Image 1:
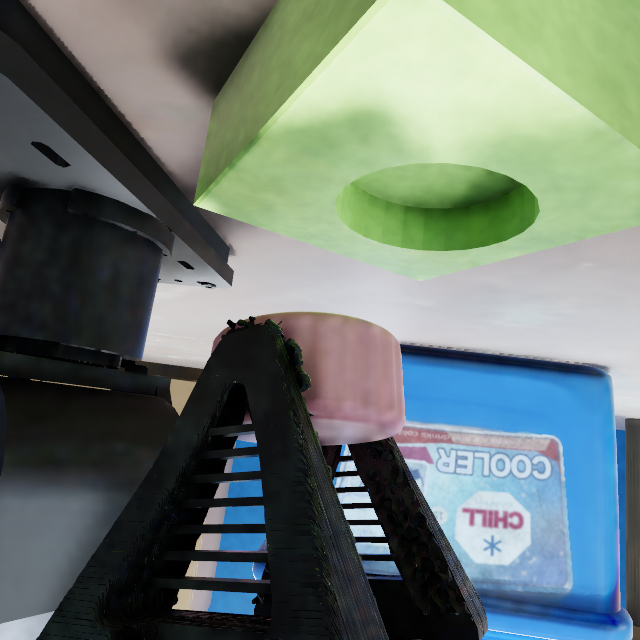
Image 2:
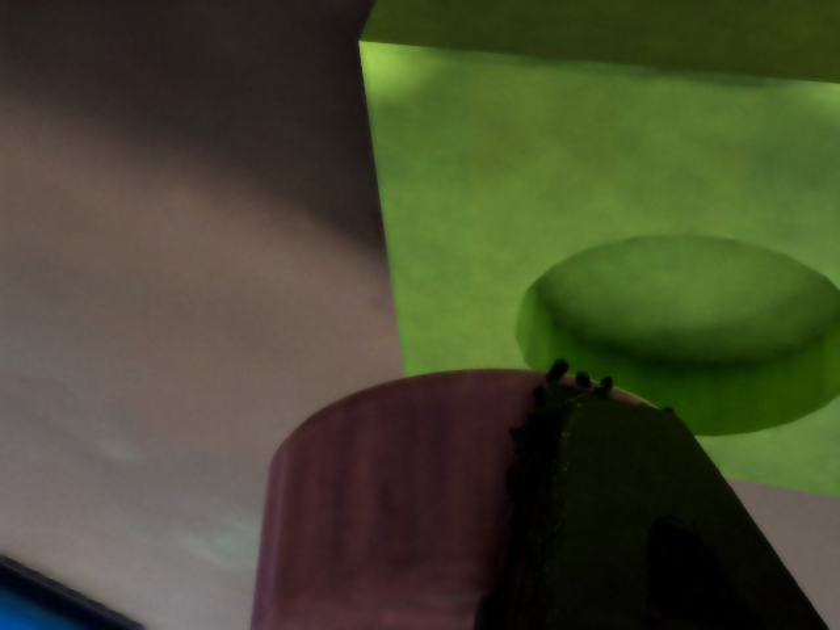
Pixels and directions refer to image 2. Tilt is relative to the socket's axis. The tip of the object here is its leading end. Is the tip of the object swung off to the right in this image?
No.

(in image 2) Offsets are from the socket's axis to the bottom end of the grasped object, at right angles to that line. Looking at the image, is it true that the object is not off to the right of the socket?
Yes

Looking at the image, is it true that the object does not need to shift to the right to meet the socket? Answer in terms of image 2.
No

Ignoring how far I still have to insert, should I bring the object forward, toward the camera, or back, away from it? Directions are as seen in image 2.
I should bring it back.

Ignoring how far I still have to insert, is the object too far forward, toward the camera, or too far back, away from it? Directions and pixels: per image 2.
It's too far forward.

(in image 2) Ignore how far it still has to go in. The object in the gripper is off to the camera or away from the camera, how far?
To the camera, 21 mm.
